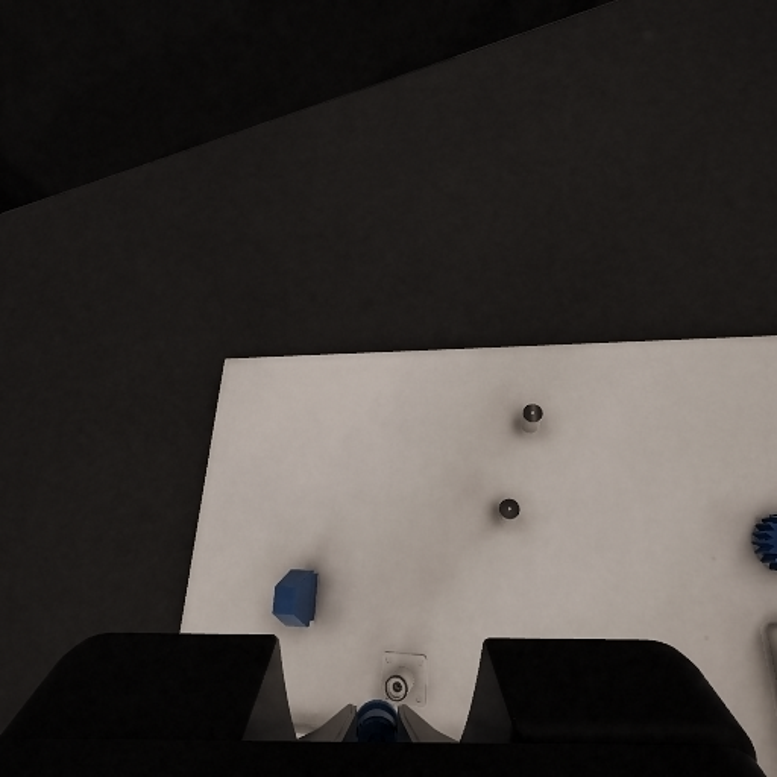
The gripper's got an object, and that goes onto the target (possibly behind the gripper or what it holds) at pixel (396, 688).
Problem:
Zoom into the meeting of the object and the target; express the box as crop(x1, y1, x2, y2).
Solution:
crop(300, 617, 460, 777)
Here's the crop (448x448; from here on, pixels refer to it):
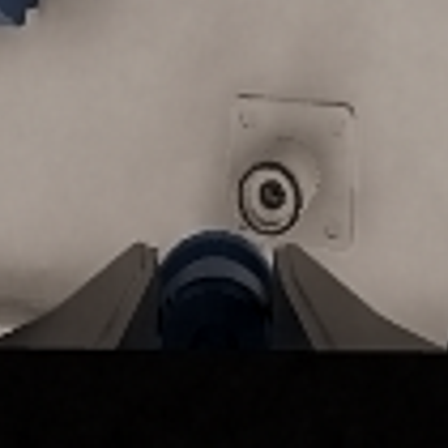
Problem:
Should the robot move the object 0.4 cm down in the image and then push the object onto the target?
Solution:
Not yet. That move goes the wrong way. Swing the object's rear end 12° left, pivoting on its leading end. Move the object 0.4 cm up in the image. Then guide it straight on.
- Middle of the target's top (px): [269, 199]
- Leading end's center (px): [214, 306]
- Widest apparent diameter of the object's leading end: 159 px
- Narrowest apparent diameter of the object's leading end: 134 px
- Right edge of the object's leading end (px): [282, 306]
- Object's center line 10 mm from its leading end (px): [213, 338]
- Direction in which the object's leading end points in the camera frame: [-0.01, 0.34, 0.94]
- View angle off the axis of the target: 16°
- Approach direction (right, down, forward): [0.20, 0.33, 0.92]
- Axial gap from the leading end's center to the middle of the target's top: 3.0 cm
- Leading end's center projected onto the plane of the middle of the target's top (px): [268, 232]
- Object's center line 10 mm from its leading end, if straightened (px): [192, 337]
